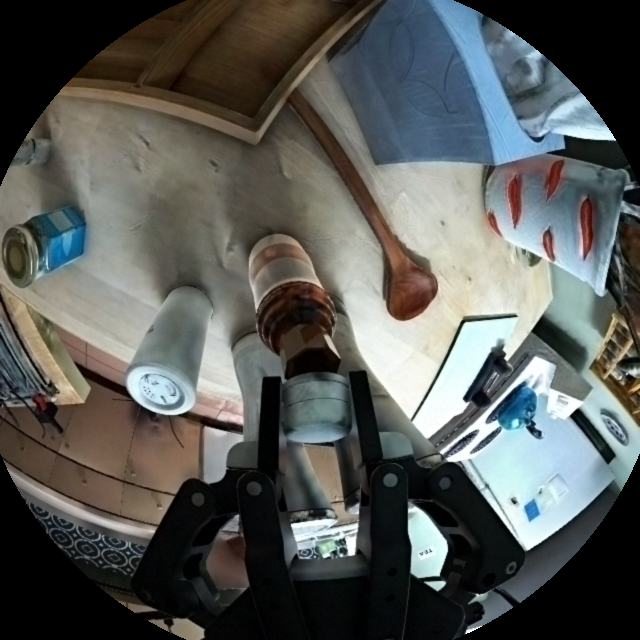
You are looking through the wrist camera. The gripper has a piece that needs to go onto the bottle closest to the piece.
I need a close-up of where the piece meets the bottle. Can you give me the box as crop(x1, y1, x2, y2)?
crop(240, 320, 390, 470)
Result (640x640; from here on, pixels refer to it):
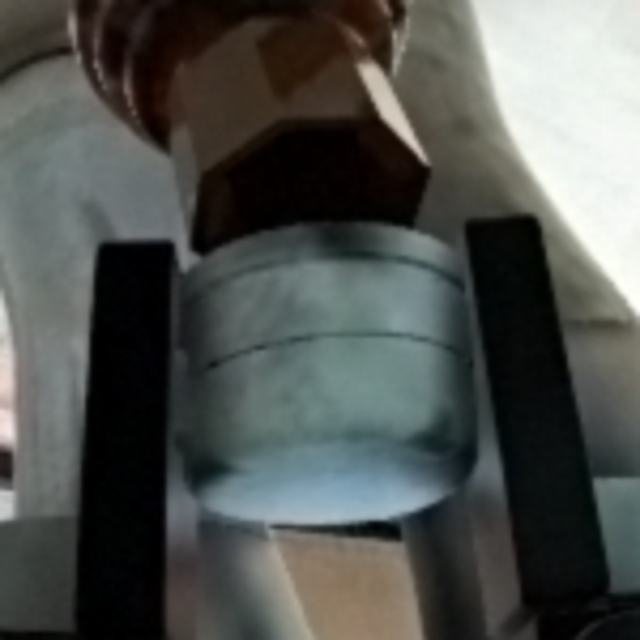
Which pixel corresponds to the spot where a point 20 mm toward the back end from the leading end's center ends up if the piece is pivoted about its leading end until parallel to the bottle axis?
(377,460)
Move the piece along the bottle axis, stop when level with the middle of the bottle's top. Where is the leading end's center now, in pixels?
(312,267)
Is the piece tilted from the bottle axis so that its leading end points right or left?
Right
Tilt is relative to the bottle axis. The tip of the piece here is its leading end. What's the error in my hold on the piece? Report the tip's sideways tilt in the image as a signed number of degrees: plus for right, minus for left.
13.1°
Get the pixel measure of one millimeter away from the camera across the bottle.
7.2
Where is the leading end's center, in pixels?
(321,295)
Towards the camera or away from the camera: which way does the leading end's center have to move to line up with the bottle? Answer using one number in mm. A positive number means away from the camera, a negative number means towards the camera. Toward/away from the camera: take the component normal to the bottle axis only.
-8
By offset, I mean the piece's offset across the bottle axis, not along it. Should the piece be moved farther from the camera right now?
No
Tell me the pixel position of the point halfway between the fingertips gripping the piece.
(319,276)
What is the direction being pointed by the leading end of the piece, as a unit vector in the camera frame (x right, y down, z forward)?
[-0.06, -0.72, 0.69]
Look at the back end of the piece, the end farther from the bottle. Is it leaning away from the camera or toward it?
Away
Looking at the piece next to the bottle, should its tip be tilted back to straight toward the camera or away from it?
Its tip should be tilted back away from the camera.
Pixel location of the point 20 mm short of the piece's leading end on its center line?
(334,487)
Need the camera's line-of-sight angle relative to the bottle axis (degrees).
45.8°
